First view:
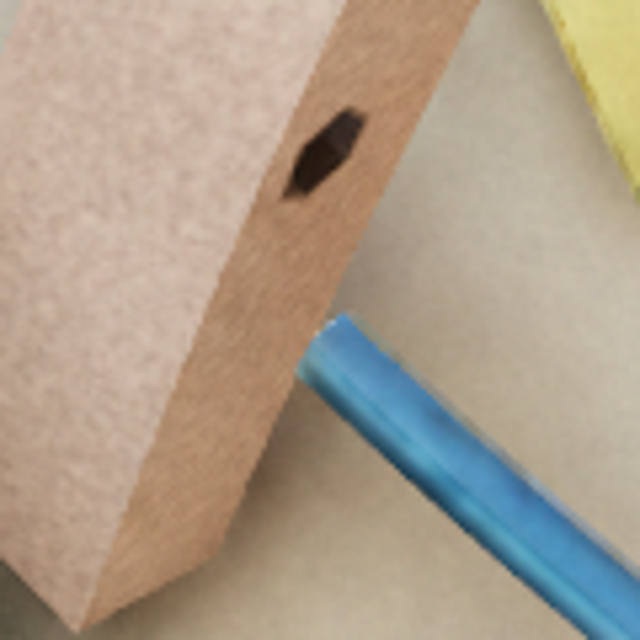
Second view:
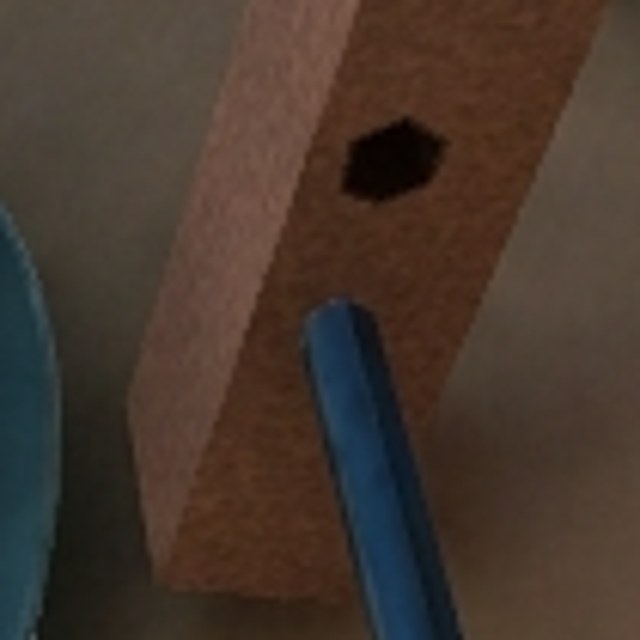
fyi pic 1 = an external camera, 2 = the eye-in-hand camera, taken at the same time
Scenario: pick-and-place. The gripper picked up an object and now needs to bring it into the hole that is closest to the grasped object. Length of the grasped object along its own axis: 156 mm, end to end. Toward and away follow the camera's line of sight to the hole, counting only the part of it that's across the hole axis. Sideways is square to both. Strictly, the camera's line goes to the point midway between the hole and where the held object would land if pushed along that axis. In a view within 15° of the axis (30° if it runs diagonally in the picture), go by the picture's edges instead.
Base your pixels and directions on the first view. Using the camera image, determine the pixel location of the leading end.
(323, 338)

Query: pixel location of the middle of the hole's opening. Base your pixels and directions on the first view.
(325, 153)

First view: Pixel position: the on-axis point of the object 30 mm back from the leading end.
(587, 578)

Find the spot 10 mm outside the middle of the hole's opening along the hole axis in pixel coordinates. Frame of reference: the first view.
(408, 224)

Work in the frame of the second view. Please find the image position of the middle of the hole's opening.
(392, 161)

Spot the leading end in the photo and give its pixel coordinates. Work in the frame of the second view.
(334, 322)

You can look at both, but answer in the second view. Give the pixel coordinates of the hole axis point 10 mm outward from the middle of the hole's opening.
(412, 227)

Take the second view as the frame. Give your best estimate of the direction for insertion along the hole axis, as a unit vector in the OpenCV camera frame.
[-0.17, -0.74, 0.65]

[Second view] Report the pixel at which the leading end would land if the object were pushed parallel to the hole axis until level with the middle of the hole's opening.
(319, 261)

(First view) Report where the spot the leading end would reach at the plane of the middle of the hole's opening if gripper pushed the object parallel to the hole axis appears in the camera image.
(250, 272)

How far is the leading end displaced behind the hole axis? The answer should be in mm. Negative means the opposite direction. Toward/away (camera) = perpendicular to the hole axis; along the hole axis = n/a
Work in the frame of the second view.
9.0

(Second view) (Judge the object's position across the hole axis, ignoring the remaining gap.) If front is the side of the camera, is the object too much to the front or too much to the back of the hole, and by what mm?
Too much to the back, 9.0 mm.

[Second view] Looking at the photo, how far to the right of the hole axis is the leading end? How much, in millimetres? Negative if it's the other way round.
-9.1

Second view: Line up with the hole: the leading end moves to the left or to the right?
right

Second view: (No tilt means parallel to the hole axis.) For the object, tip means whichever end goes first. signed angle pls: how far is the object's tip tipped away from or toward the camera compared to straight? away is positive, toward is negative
-7°

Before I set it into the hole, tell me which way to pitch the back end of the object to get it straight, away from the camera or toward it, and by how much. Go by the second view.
Toward the camera by 7°

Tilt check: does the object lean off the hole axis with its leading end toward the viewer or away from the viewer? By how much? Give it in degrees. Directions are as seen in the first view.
toward, 6 degrees

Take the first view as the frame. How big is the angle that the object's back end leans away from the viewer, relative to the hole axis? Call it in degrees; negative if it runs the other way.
6
